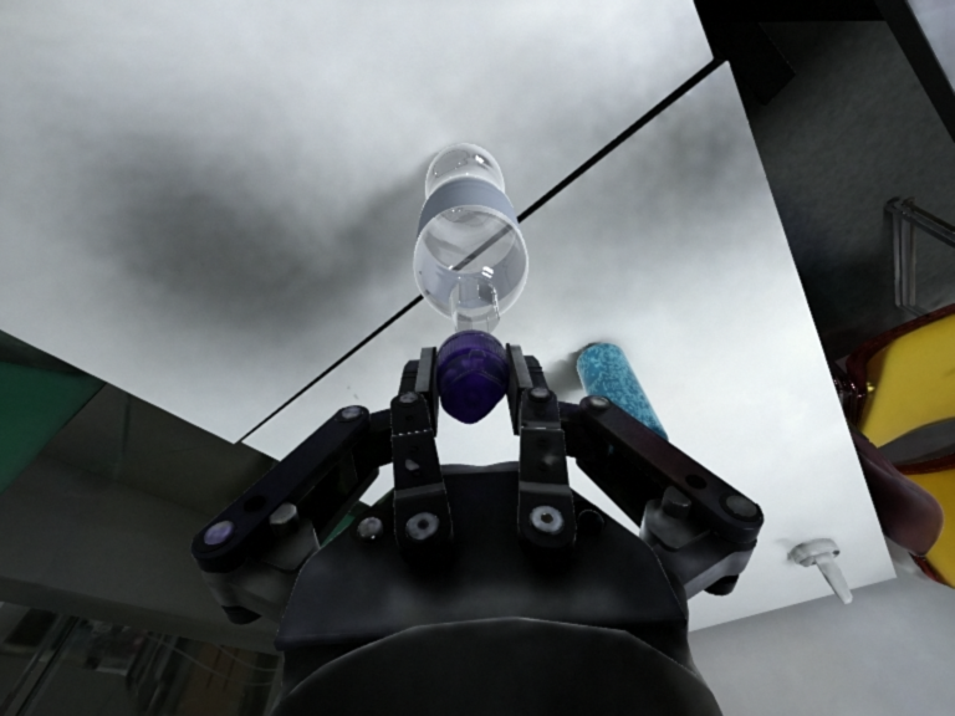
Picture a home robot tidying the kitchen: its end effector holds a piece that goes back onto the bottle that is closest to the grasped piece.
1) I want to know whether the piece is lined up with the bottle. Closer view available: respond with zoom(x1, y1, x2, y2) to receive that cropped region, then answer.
zoom(370, 230, 590, 450)
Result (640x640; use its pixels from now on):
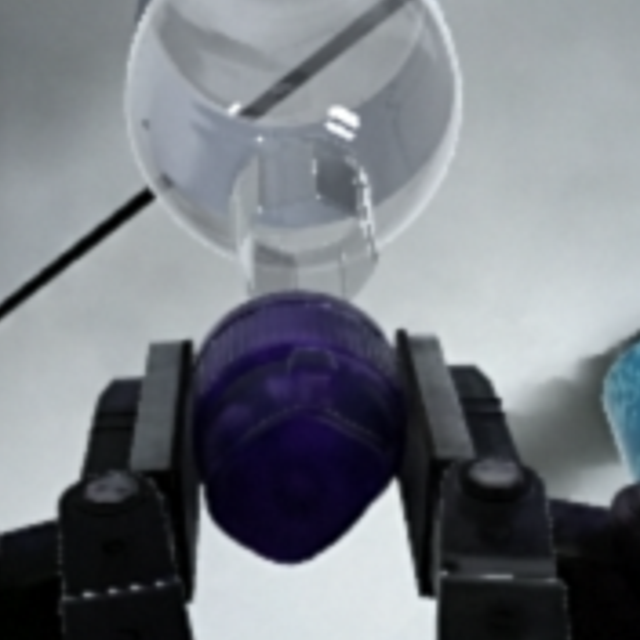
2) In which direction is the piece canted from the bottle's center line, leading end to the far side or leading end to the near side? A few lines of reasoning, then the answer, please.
Leading end at [295, 385]
20 mm back along its center line: [299, 456]
If it were straight, that would be at [301, 478]
The difference has a component of 20.1 px to the near side
At about 5.17 px/mm, that's 20.1 / 5.17 = 3.9 mm
Its rear end leans asin(3.9 / 20) = 11° that way, so its leading end points to the far side
Answer: Far side
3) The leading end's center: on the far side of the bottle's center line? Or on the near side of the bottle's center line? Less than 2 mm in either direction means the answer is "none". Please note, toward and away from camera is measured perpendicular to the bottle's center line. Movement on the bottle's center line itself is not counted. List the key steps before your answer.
Leading end at [295, 385], bottle at [304, 257]
Gap along the axis ≈ 39.1 mm
Pushed straight on, it lands at [287, 243]
Its miss has a component of 14.7 px to the near side
Scale that way ≈ 4.66 px/mm
Offset = 14.7 / 4.66 = 3.2 mm
Answer: Near side
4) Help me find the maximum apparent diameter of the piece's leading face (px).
209 px
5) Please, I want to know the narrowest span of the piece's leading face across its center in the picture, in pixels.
184 px
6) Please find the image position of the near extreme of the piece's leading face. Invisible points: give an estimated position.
[288, 289]
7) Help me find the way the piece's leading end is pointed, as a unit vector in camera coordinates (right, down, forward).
[-0.04, -0.48, 0.88]
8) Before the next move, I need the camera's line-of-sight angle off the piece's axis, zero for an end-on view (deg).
29°
